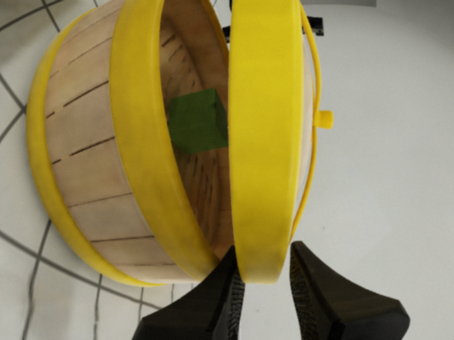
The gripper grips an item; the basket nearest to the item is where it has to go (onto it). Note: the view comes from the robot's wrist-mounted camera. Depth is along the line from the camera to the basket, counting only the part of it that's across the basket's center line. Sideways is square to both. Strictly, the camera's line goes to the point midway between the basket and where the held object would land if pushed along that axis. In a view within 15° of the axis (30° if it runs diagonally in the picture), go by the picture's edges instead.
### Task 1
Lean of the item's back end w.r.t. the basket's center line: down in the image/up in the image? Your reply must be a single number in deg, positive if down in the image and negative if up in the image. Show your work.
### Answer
Leading end at [256, 115]
50 mm back along its center line: [327, 119]
If it were straight, that would be at [327, 107]
The difference has a component of 12.6 px down in the image
At about 1.4 px/mm, that's 12.6 / 1.4 = 9.0 mm
Its back end leans asin(9.0 / 50) = 10° that way, so its leading end points up in the image
Answer: 10
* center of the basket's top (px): [229, 121]
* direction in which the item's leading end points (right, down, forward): [-0.99, -0.05, 0.09]
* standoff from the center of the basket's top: 19.7 mm
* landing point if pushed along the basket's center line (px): [229, 120]
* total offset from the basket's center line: 2.9 mm
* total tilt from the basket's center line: 10°
